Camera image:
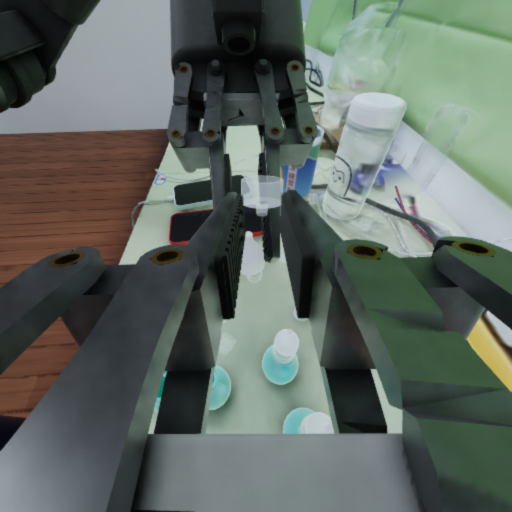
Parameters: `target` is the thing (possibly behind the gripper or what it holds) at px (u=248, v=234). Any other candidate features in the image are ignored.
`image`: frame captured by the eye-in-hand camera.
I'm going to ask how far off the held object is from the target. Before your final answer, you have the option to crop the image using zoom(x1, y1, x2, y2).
zoom(220, 160, 320, 260)
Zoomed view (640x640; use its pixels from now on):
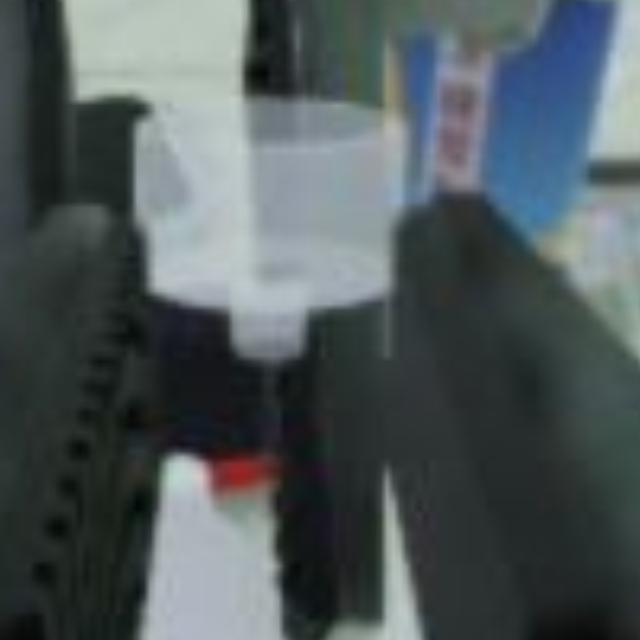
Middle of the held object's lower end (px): [268, 349]
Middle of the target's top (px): [181, 474]
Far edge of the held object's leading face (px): [267, 338]
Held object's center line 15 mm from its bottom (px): [270, 149]
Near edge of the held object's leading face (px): [269, 361]
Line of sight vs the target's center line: 45°
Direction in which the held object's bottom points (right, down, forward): [0.00, 0.87, 0.49]
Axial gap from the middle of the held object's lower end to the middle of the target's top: 15 mm
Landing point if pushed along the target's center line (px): [265, 488]
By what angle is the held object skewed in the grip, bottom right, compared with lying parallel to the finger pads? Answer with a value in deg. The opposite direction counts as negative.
-2
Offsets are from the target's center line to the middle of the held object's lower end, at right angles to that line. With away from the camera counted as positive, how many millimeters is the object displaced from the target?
-2 mm
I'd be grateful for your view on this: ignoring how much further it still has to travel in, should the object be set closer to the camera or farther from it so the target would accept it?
farther
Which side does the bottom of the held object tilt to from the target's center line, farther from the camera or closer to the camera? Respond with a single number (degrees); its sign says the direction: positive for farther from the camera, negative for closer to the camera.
-21
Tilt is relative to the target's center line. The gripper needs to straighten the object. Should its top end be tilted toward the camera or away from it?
toward
